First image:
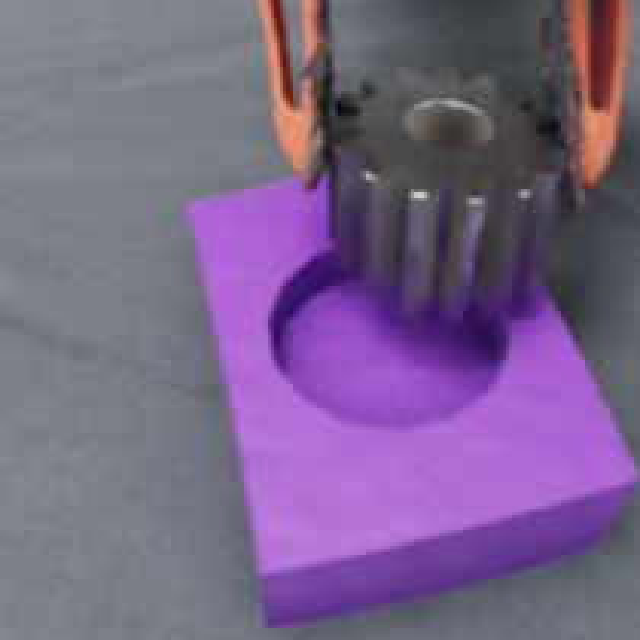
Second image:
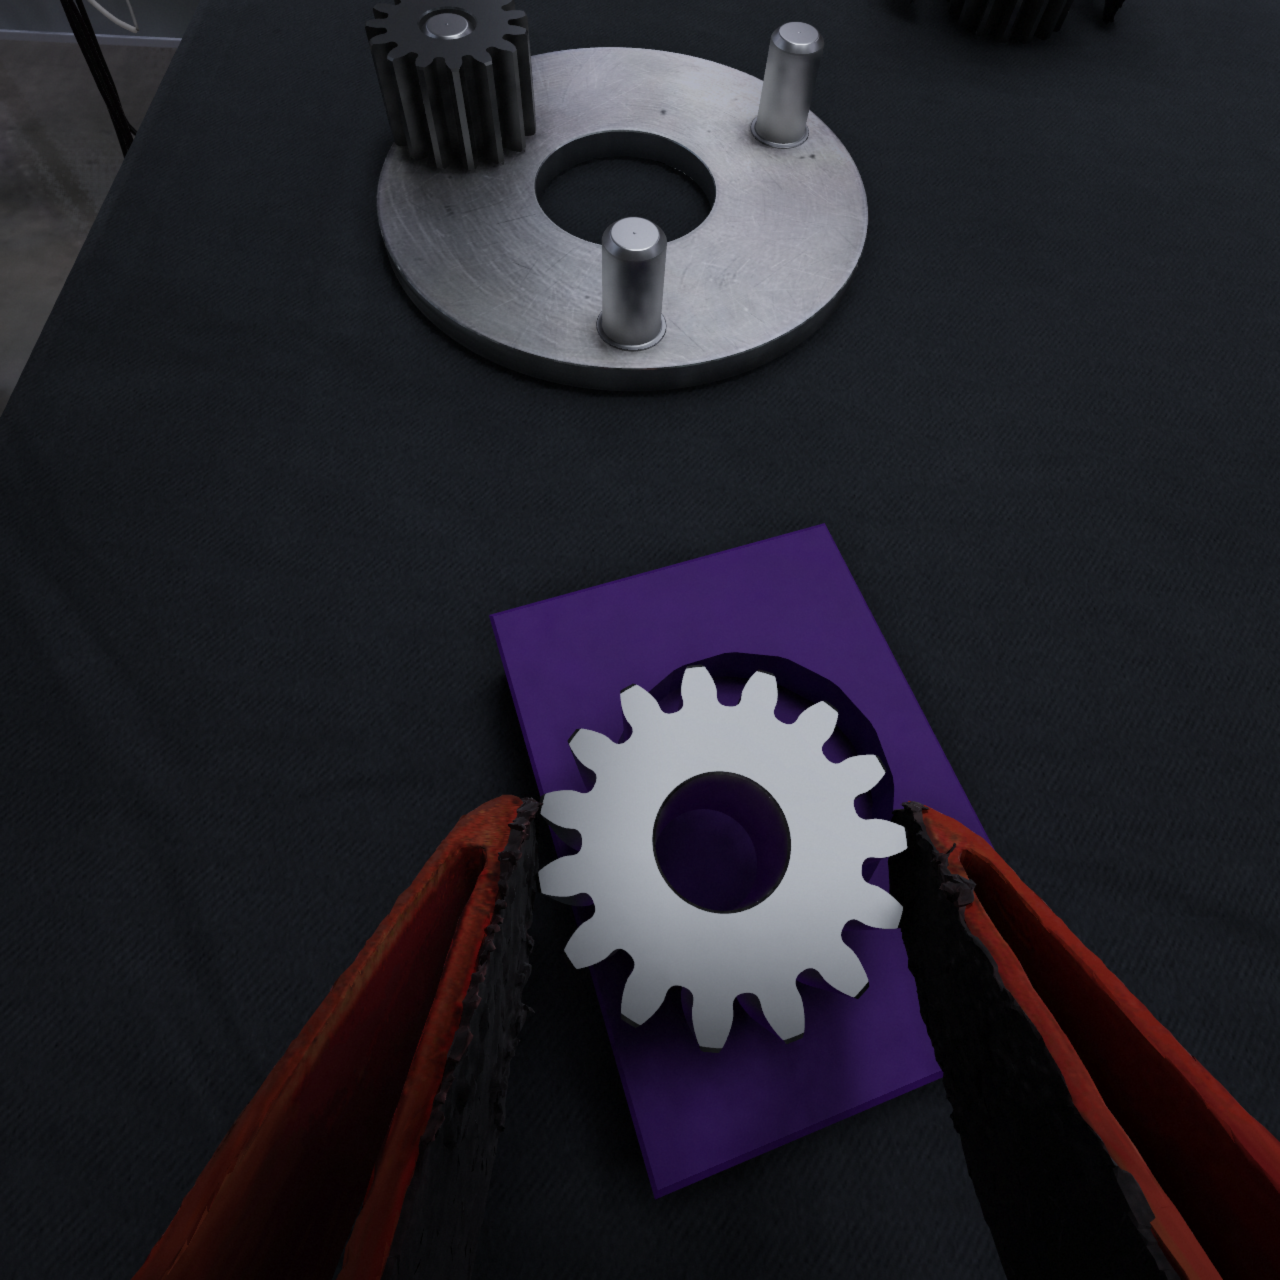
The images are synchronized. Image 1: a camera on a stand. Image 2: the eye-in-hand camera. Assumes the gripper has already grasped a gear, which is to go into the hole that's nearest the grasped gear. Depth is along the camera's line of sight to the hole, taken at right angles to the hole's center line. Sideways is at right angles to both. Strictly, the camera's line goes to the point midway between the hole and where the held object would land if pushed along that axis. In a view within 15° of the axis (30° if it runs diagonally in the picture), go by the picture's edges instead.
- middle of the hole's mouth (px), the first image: (389, 323)
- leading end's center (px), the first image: (437, 241)
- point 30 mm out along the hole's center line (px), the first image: (391, 197)
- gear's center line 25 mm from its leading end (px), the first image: (448, 127)
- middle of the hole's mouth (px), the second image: (753, 781)
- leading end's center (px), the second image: (704, 862)
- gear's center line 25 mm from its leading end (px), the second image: (721, 840)
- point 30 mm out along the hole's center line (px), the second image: (795, 720)
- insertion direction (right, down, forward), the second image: [-0.04, 0.43, 0.90]
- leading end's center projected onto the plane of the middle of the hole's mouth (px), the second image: (698, 869)
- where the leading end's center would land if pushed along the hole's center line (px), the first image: (435, 270)
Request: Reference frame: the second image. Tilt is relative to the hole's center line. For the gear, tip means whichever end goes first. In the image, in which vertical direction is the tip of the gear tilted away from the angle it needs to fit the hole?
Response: Up
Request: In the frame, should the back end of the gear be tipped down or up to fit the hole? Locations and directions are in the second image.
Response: up
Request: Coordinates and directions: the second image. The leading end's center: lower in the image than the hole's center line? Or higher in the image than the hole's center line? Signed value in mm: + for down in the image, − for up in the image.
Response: 13.8
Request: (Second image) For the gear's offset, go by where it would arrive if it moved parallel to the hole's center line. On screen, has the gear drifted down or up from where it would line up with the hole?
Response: Down
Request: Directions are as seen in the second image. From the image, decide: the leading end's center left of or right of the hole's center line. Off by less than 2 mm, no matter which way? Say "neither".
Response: left
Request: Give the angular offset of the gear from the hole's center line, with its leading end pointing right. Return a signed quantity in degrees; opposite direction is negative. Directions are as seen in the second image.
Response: 3
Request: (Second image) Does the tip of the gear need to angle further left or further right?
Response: Further left
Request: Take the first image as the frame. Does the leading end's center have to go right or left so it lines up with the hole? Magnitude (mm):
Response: left, 8.5 mm
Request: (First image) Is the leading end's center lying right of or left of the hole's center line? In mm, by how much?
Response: right, 8.5 mm
